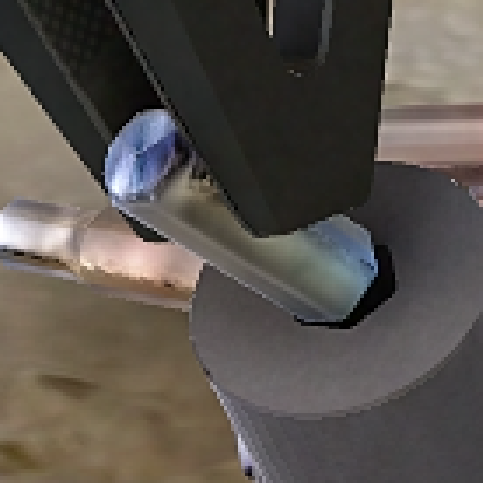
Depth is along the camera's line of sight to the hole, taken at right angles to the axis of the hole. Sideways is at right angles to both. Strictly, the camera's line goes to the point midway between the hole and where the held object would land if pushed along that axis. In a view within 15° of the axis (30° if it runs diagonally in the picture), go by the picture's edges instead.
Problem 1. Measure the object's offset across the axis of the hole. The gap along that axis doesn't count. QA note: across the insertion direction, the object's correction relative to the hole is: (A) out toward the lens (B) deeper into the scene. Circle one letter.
B
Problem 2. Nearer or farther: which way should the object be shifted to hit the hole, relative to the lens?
Farther
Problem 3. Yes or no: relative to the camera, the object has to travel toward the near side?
No
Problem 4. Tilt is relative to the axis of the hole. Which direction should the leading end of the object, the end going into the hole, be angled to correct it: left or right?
left
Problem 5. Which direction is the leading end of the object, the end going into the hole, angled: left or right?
right
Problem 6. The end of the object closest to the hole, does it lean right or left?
It leans right.
